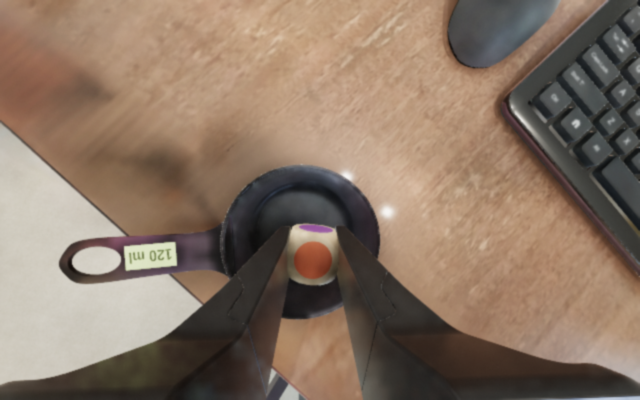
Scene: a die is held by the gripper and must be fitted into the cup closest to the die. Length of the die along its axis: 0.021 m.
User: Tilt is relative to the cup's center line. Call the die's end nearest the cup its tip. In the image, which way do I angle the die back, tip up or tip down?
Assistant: Tip down
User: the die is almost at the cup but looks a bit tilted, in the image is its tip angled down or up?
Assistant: its tip is angled up.
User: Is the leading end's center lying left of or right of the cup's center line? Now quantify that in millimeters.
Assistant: right, 4.9 mm
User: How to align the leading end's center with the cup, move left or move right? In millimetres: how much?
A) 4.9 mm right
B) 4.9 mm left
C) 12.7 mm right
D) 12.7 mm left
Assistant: B
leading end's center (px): (313, 245)
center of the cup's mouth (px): (302, 242)
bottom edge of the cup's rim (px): (302, 318)
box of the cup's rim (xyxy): [223, 167, 377, 316]
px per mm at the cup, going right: 1.9
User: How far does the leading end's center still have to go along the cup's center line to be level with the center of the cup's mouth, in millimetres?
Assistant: Unclear when looking along the axis: about 3 to 16 mm. A look from the side would settle it.
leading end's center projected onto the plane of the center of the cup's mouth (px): (312, 241)
